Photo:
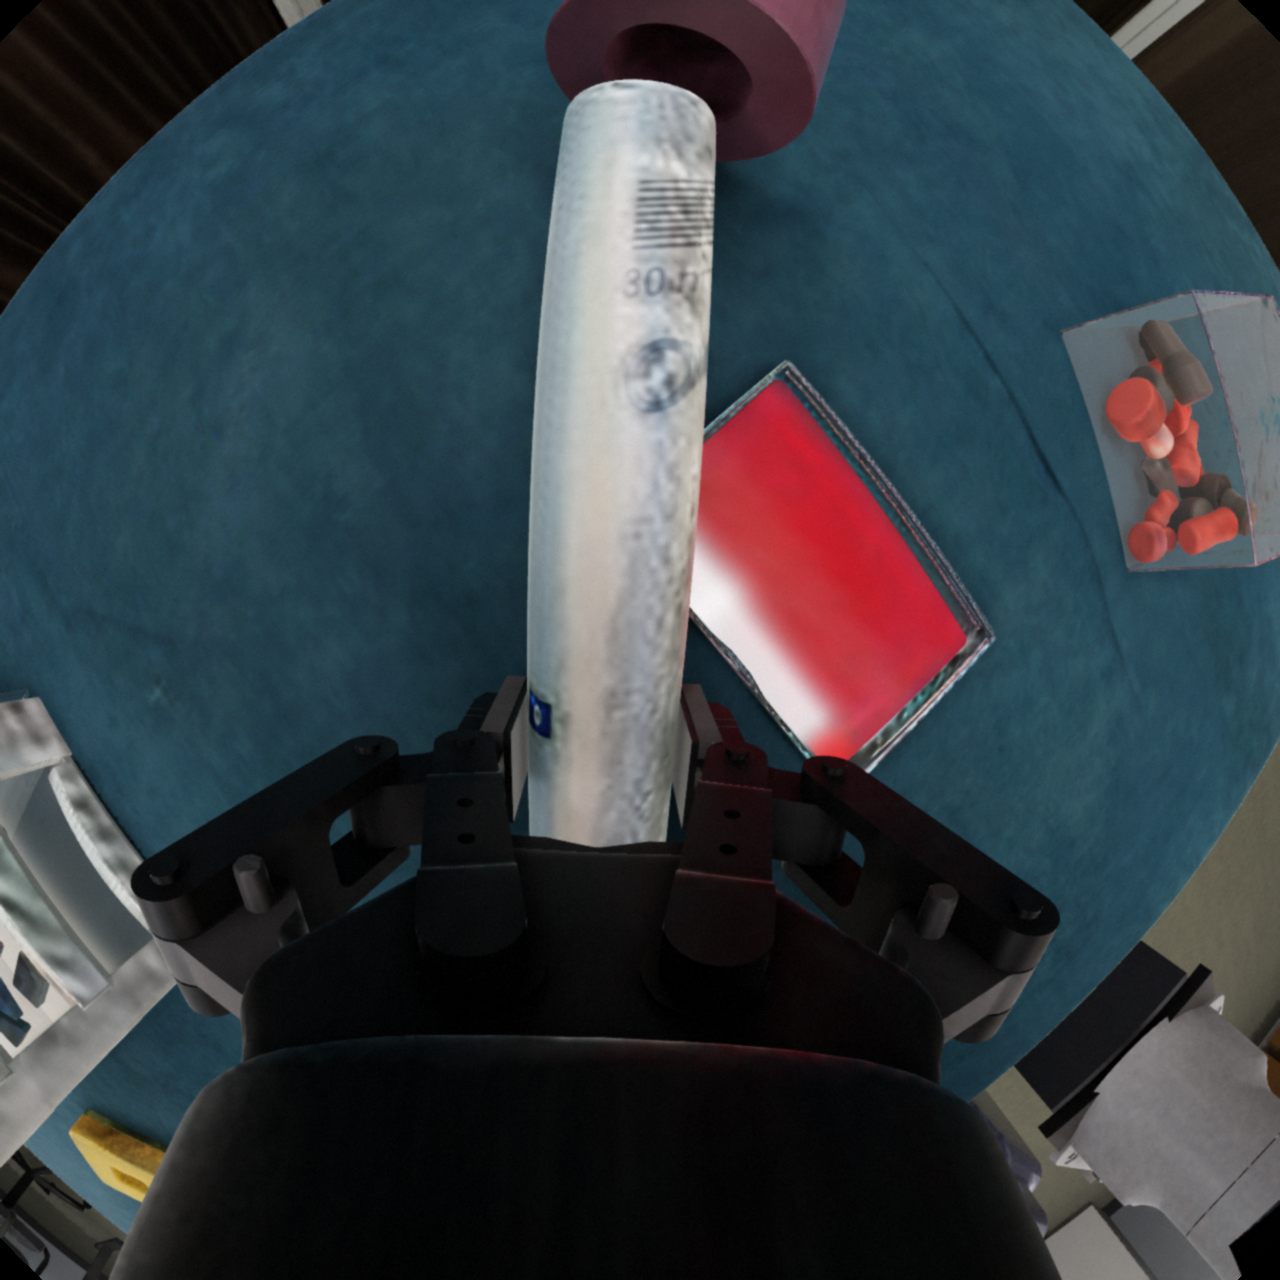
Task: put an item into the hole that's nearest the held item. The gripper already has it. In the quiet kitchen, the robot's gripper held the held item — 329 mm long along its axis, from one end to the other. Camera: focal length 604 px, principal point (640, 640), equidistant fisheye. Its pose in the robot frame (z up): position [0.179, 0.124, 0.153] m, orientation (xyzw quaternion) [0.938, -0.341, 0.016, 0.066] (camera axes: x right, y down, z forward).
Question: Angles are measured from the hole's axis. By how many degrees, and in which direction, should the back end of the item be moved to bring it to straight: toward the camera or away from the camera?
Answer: 8°, toward the camera
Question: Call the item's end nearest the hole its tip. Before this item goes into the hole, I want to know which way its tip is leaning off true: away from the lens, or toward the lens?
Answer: Toward the lens
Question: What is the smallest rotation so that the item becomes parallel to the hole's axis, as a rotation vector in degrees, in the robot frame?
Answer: [-6, 9, -15]
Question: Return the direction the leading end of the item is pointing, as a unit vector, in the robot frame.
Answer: [0.67, 0.72, 0.19]
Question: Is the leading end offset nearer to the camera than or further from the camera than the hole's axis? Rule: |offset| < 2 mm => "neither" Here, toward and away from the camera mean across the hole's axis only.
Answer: neither
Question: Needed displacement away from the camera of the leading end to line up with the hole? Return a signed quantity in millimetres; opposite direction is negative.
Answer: -1.5
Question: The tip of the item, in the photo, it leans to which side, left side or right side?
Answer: left
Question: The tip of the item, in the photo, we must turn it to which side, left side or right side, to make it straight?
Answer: right
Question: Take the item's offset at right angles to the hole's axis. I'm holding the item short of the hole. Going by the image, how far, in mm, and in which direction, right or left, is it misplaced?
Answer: 3.7 mm, left
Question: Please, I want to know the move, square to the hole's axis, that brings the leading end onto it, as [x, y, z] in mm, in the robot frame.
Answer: [2.1, -3.3, 0.7]
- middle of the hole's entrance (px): (676, 78)
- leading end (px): (640, 114)
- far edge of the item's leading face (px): (623, 145)
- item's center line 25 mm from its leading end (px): (633, 199)
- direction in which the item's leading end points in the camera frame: [0.06, -0.95, -0.29]
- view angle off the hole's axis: 43°
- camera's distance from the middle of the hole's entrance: 17.1 cm
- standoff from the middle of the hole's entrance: 16.2 mm
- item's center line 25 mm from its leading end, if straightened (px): (606, 185)
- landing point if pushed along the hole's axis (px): (660, 76)
